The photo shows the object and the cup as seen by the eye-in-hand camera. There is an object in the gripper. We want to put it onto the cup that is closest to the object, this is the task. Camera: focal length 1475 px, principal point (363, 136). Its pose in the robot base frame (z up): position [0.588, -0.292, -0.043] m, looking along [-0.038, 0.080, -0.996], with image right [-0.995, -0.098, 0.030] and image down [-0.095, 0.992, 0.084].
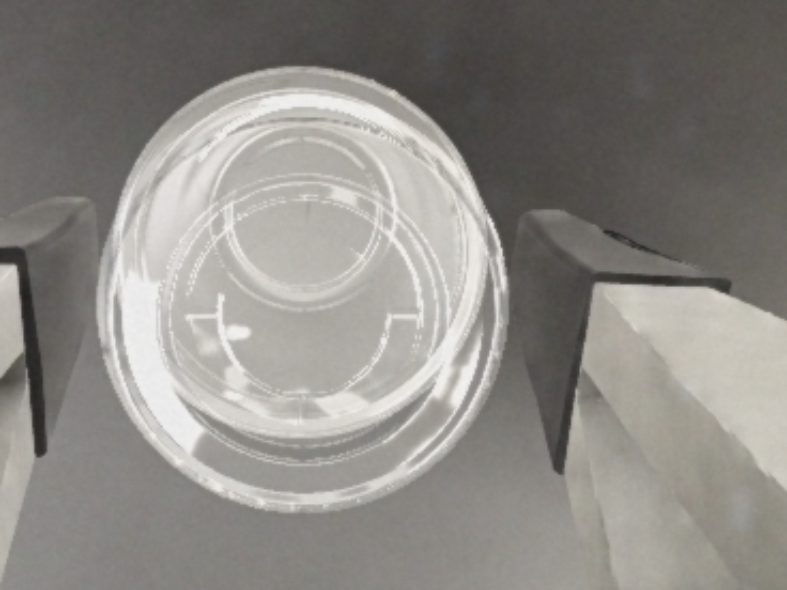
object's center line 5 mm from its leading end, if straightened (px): (303, 314)
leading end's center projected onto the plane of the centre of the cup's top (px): (303, 300)
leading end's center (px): (303, 305)
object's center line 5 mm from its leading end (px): (303, 313)

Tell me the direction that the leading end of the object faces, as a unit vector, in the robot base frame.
[0.00, 0.02, -1.00]

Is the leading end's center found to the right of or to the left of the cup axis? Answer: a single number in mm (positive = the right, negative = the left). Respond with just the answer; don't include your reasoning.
0.4
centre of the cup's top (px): (300, 255)
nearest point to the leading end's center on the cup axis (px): (300, 259)
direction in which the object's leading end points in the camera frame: [-0.03, -0.07, 1.00]

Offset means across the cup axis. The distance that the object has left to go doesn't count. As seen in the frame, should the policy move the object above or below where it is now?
Above

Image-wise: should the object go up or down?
Up

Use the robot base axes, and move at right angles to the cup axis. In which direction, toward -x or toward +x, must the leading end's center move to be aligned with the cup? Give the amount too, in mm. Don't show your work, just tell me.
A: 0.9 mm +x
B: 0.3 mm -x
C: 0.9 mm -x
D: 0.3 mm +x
A

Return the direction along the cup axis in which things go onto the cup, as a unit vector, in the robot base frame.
[0.00, 0.00, -1.00]
